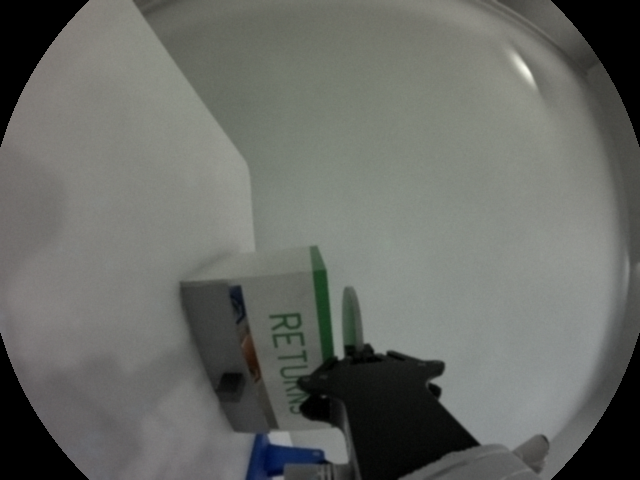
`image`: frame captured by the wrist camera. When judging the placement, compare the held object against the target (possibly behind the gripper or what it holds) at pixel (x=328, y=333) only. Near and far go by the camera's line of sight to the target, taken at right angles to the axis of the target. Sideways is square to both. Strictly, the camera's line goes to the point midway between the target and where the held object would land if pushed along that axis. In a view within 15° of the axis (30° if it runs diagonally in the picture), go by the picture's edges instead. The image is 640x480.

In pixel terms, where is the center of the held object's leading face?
(347, 337)

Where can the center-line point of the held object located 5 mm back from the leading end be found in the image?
(352, 337)

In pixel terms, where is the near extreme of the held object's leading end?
(355, 337)

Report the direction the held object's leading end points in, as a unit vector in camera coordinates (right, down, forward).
[-1.00, 0.04, -0.02]

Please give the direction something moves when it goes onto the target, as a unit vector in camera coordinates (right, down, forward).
[-0.99, 0.10, -0.05]

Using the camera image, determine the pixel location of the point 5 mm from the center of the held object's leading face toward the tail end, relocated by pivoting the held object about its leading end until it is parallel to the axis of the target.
(352, 336)

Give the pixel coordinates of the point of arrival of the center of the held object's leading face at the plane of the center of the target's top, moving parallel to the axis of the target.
(330, 339)

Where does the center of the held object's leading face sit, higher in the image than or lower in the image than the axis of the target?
lower

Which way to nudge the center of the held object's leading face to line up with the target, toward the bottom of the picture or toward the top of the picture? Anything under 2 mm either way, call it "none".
up

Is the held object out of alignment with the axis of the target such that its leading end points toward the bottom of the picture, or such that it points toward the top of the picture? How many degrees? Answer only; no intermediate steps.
up, 4 degrees

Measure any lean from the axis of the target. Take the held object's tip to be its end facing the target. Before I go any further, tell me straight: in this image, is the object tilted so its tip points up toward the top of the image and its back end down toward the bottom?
Yes
